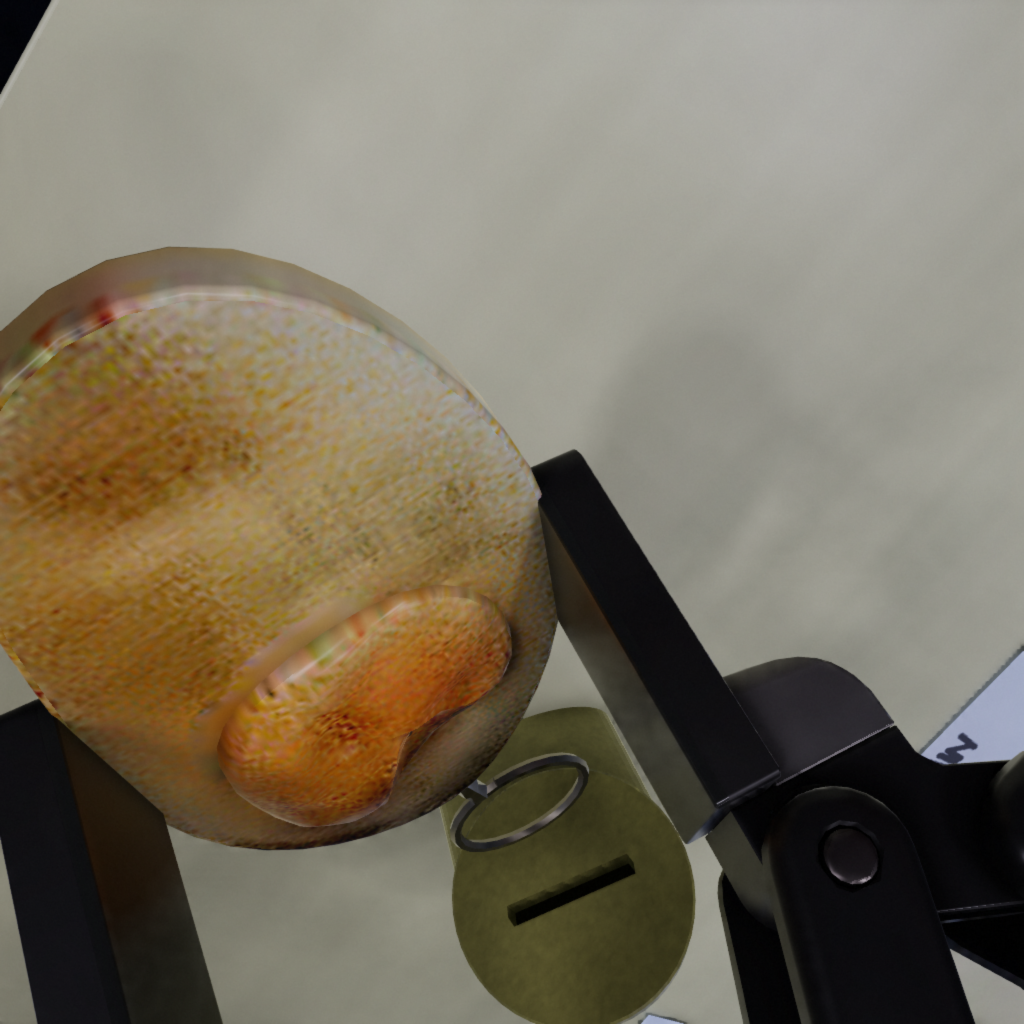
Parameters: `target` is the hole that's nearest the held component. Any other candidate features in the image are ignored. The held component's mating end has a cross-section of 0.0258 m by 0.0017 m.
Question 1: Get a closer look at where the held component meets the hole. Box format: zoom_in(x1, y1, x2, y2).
zoom_in(340, 554, 810, 1024)
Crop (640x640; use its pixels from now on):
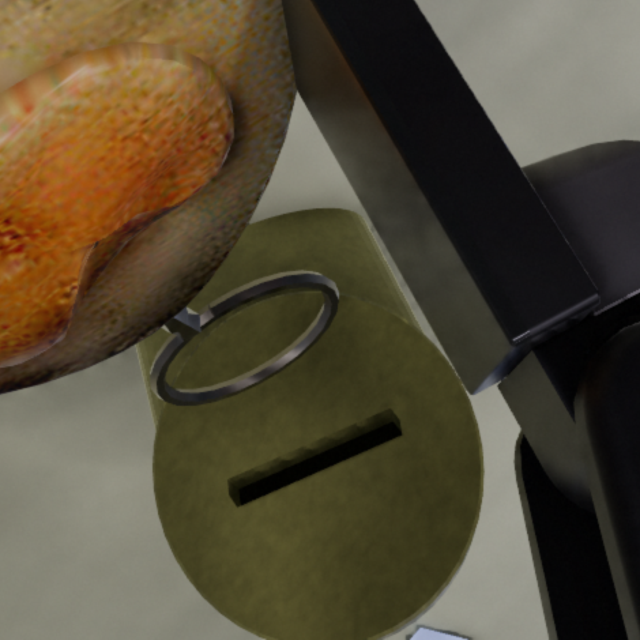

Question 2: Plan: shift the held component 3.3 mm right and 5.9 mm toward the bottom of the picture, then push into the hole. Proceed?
No. Swing the held component's rear end 4° right and 7° toward the bottom of the picture, pivoting on its leading end. Turn it 6° clockwise, as seen from its rear end. Then make that move, and slide it straight in.
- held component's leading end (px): (266, 374)
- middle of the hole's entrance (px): (314, 457)
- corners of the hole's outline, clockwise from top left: (224, 480), (393, 406), (405, 433), (233, 509)
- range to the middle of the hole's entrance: 20.0 cm
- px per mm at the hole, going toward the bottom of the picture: 7.1
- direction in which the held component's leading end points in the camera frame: [0.21, 0.60, 0.77]

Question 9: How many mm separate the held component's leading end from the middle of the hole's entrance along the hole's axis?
Hard to tell when looking along the axis: roughly 15 to 36 mm. A look from the side would settle it.
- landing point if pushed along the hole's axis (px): (292, 416)
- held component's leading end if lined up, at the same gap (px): (292, 421)
